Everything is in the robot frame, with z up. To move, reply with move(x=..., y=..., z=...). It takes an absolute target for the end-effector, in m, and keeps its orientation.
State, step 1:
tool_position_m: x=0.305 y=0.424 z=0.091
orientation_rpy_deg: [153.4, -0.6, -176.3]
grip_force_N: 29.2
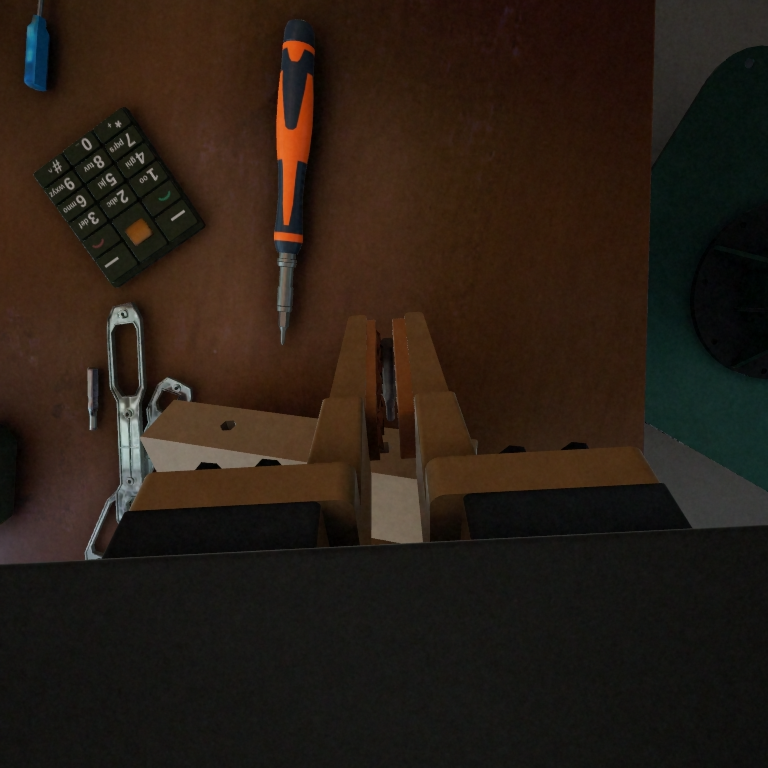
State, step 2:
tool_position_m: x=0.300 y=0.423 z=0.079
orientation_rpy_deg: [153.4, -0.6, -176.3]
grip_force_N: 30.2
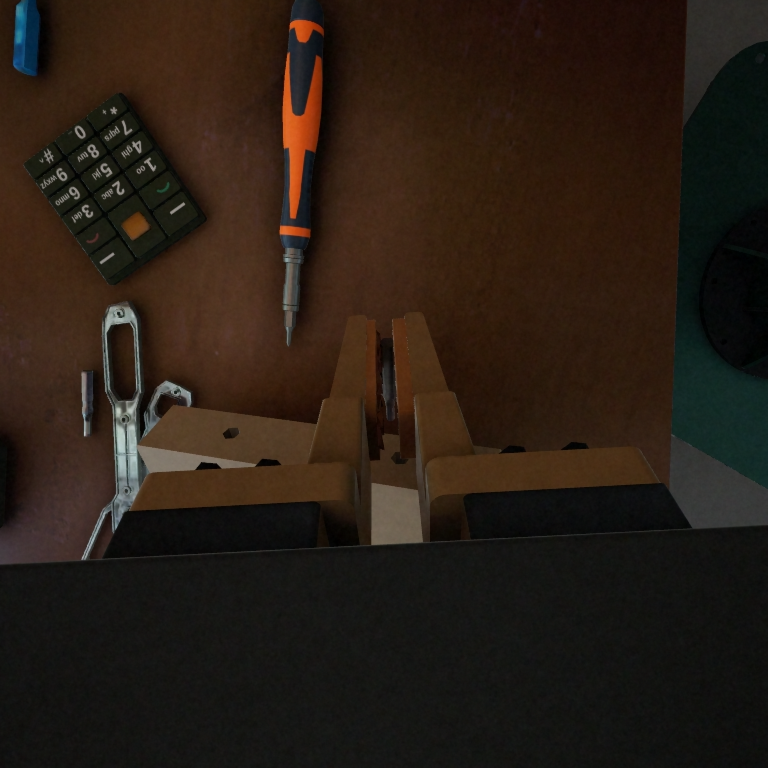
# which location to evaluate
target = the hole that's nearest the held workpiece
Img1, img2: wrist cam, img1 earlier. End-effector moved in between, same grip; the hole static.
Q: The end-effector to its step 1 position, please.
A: move(x=0.305, y=0.424, z=0.091)
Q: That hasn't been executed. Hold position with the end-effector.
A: move(x=0.300, y=0.423, z=0.079)
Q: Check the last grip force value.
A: 30.2 N
